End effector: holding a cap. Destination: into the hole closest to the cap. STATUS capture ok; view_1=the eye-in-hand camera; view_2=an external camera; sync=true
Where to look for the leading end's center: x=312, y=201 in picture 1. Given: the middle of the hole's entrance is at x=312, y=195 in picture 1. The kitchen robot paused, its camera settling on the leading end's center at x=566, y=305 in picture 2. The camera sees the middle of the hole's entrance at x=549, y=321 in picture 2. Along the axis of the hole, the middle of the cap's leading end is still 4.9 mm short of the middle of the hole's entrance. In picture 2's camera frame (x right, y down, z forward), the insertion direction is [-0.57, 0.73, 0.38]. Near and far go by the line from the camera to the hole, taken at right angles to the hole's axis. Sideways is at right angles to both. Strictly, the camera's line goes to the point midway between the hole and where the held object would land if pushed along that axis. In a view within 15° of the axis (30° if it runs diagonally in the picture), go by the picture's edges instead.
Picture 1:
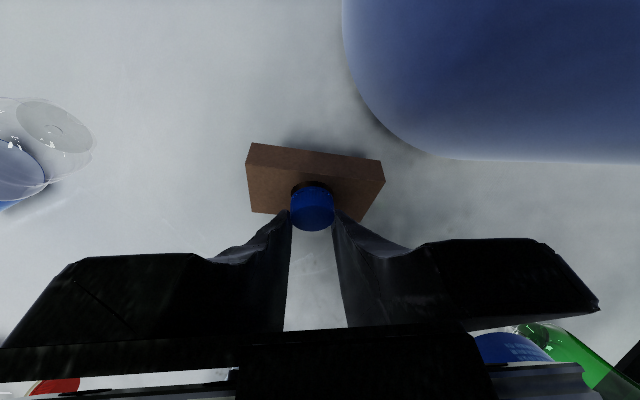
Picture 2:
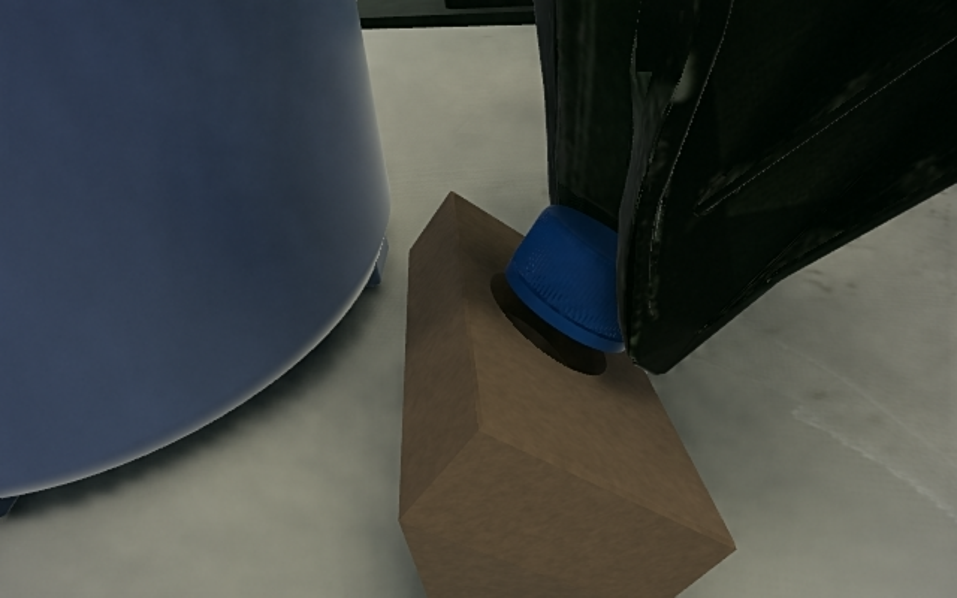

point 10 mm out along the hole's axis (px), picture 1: x=311, y=207
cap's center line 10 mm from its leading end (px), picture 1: x=312, y=213
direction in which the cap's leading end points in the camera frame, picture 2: [-0.49, 0.78, 0.38]
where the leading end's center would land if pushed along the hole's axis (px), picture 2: x=551, y=322
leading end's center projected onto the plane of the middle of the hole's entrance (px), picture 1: x=312, y=196
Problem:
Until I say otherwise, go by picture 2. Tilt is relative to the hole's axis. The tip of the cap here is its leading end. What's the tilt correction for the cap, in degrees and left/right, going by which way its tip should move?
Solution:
5.4° left
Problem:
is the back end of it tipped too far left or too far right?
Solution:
left
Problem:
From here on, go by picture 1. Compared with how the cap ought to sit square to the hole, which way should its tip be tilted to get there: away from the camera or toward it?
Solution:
Toward it
